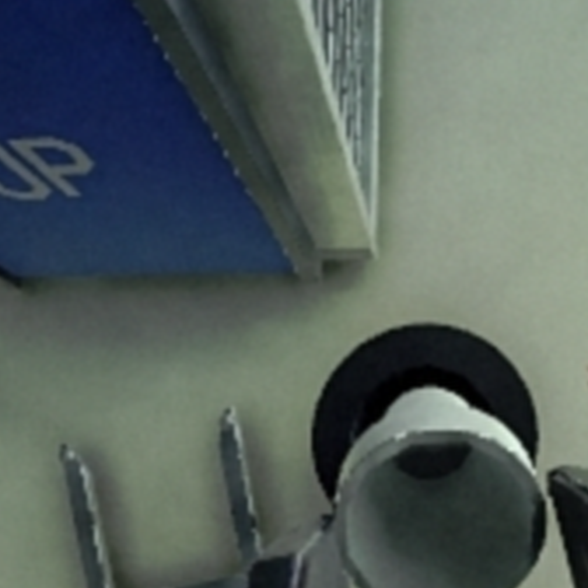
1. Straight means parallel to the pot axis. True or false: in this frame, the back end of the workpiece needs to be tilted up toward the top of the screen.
True

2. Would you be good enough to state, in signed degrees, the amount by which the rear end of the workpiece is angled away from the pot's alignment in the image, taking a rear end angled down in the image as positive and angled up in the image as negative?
+27.5°

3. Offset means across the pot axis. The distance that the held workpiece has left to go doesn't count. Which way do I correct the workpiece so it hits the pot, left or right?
left

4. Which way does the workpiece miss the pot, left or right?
right

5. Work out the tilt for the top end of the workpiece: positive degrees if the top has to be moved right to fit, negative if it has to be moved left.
-4.3°
